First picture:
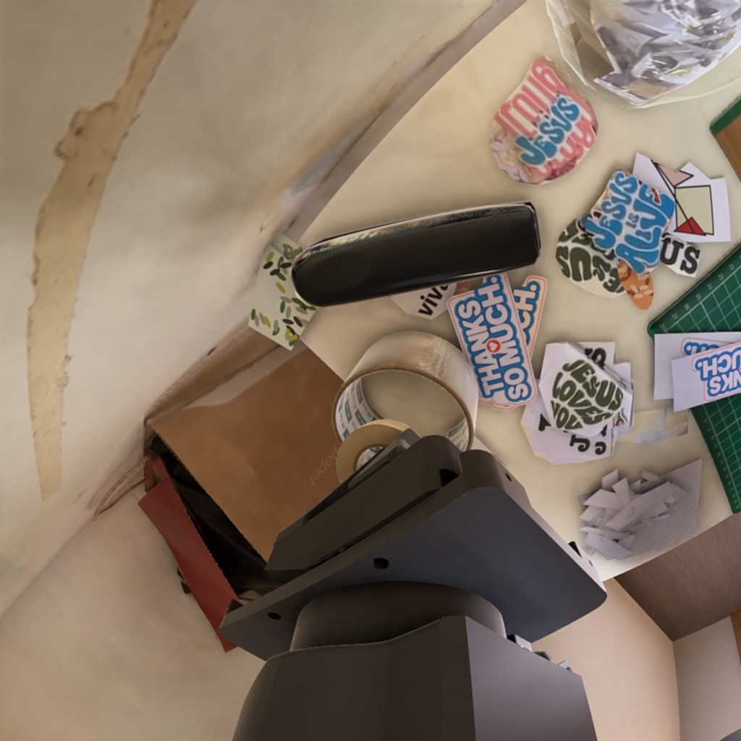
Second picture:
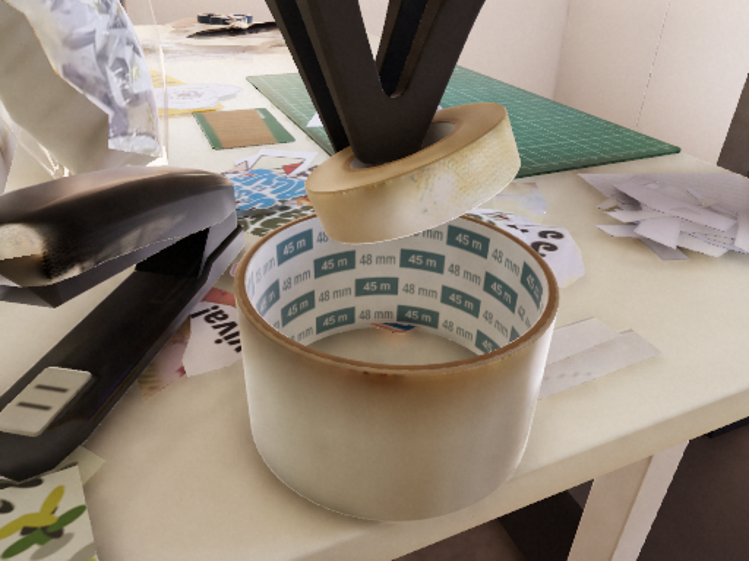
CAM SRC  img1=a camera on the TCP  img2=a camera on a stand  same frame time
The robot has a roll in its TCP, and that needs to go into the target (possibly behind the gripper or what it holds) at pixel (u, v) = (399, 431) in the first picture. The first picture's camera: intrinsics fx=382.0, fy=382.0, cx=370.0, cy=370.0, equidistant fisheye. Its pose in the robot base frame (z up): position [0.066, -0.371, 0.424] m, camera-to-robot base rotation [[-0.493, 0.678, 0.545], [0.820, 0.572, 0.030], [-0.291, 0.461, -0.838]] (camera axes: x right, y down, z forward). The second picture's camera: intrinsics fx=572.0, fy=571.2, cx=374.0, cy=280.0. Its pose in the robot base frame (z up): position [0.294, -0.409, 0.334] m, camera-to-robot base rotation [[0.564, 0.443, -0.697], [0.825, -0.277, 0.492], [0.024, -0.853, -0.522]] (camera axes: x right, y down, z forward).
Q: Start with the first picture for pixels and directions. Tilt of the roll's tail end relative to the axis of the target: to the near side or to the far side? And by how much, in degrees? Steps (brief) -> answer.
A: Leading end at (387, 463)
10 mm back along its center line: (381, 469)
If it were straight, that would be at (382, 476)
The difference has a component of 4.9 px to the near side
At about 1.39 px/mm, that's 4.9 / 1.39 = 3.5 mm
Its tail end leans asin(3.5 / 10) = 20° that way, so its leading end points to the far side
Final answer: Near side, 20 degrees

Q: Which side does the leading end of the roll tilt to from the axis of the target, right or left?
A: Right

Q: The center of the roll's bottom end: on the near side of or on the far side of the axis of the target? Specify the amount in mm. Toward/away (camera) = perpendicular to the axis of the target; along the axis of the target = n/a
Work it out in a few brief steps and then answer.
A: The first picture: leading end at (387, 463), target at (399, 431)
The second picture: leading end at (419, 193), target at (396, 268)
Let g be the gap along the axis, d the offset away from the first picture's camera, and s the offset to the right in the first picture
s ≈ 0.2 mm
In the first picture it looks 18.0 mm out along the axis: 0.63 g + 0.77 d = 18.0
In the second picture it looks 17.5 mm out along the axis: 0.86 g - 0.29 d + 0.41 s = 17.5
Solving: g = 22.1 mm, d = 5.3 mm
Final answer: Far side, 5.3 mm
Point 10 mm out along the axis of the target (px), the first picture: (395, 442)
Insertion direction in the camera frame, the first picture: [0.29, -0.46, 0.84]
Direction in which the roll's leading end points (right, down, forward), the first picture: [0.34, -0.08, 0.94]
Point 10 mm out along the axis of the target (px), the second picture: (398, 233)
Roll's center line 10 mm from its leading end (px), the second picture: (404, 153)
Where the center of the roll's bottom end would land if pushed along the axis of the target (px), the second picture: (413, 275)
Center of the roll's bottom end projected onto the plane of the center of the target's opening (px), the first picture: (397, 438)

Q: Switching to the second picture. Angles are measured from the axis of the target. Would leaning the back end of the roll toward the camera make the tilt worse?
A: No

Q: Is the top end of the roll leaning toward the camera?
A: No

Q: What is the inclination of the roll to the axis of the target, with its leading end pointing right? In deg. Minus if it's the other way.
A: 23

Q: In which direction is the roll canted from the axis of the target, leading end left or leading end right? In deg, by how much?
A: Right, 23 degrees
